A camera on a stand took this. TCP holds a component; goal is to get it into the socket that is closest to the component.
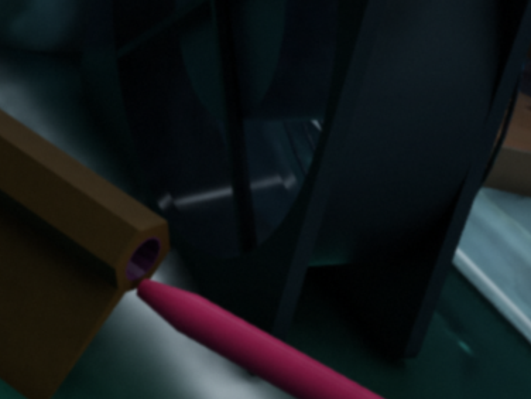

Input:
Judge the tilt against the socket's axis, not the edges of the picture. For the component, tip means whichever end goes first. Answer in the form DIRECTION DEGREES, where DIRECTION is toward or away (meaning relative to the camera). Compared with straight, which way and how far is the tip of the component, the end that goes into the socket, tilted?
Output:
toward 3
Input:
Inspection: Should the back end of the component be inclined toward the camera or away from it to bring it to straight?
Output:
The back end should be inclined 3° toward the camera.
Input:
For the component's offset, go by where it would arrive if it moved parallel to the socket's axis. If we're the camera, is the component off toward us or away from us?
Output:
away from us
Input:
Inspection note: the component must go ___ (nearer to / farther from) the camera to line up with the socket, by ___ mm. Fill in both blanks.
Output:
Nearer to, 3.3 mm
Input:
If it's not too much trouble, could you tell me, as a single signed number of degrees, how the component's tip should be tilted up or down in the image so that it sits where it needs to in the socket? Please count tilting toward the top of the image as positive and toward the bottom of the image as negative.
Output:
+5°
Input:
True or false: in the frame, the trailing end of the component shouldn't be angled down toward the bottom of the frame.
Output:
False
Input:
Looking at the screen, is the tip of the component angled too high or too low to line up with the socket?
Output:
Too low
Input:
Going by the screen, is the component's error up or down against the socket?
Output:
The error is down on the screen.
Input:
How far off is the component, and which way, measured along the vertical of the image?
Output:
4.8 mm toward the bottom
